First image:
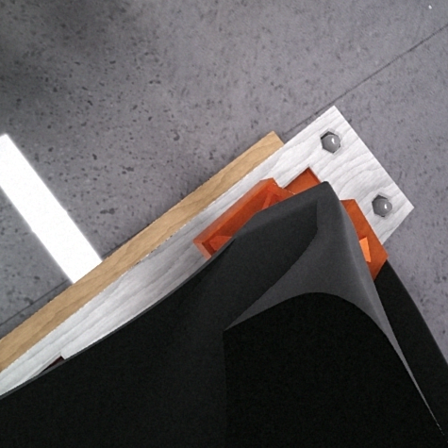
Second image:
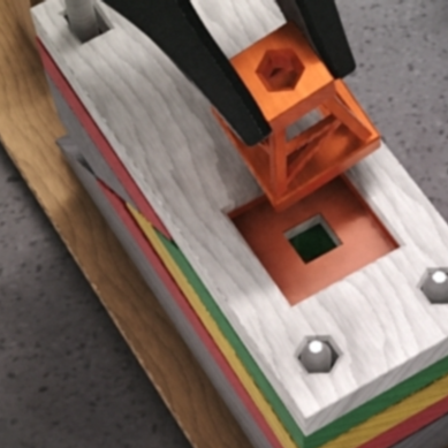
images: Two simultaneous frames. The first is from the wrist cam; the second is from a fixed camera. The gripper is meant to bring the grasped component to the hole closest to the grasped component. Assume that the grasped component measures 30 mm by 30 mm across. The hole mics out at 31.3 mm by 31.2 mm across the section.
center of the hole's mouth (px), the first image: (307, 222)
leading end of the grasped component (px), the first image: (255, 243)
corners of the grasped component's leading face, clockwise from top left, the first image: (190, 240), (260, 179), (305, 245), (249, 313)
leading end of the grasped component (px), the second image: (297, 131)
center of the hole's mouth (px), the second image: (312, 227)
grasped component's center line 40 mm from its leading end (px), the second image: (280, 71)
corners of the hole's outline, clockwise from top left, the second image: (222, 210), (333, 151), (404, 245), (290, 307)
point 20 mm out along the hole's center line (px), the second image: (311, 181)
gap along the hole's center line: 7 mm
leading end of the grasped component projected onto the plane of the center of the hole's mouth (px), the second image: (298, 149)
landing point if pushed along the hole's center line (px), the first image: (250, 242)

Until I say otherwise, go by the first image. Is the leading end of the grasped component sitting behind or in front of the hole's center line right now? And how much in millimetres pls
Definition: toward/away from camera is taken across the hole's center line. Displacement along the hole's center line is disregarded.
in front, 22 mm

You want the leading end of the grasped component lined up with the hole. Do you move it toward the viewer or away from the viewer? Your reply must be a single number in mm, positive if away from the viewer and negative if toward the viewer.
22

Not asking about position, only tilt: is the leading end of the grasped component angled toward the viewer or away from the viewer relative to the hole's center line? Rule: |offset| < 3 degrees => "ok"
toward

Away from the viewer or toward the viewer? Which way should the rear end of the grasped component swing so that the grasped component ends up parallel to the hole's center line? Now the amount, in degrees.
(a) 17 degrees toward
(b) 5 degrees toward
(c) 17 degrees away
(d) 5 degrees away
a

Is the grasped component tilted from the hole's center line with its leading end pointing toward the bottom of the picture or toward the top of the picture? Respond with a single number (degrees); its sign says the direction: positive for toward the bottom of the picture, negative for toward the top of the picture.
-1

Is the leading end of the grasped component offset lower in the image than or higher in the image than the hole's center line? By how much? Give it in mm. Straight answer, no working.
lower, 7 mm

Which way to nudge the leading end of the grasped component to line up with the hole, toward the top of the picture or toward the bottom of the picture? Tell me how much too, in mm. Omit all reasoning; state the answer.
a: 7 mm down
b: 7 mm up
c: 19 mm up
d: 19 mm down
b

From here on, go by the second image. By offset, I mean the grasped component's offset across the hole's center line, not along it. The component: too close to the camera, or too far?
Too far
